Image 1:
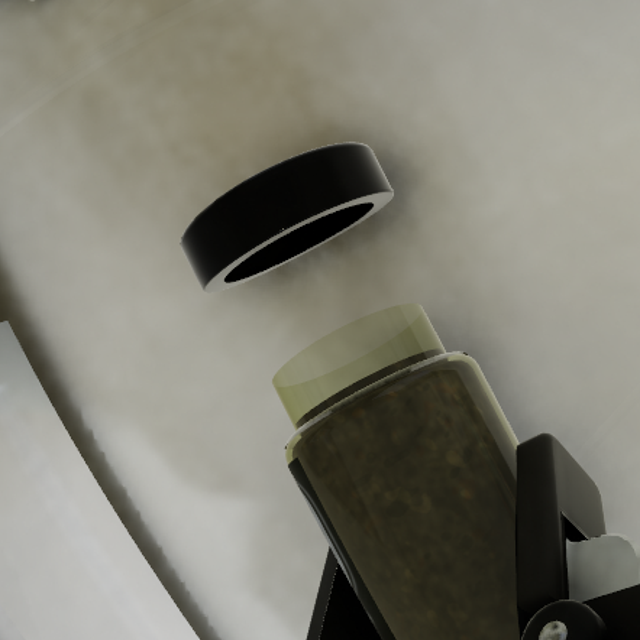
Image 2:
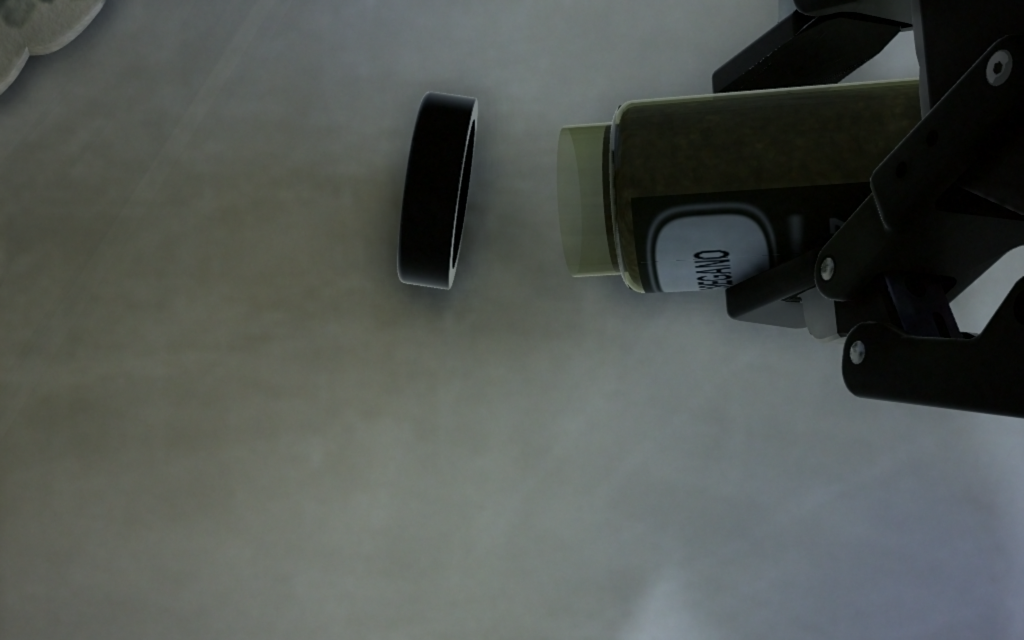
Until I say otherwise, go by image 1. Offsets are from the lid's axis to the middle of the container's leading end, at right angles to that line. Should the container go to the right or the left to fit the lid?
It should go to the right.
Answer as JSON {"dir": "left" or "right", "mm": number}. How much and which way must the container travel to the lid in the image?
{"dir": "right", "mm": 0.9}
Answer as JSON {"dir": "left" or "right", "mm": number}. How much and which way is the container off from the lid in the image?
{"dir": "left", "mm": 0.9}
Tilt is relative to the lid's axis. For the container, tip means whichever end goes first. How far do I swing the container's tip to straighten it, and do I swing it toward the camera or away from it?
15°, toward the camera
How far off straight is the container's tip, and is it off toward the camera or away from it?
15°, away from the camera
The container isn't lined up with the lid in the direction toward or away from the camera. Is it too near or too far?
Too near
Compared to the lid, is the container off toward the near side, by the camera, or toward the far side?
Toward the near side, 3.1 mm.
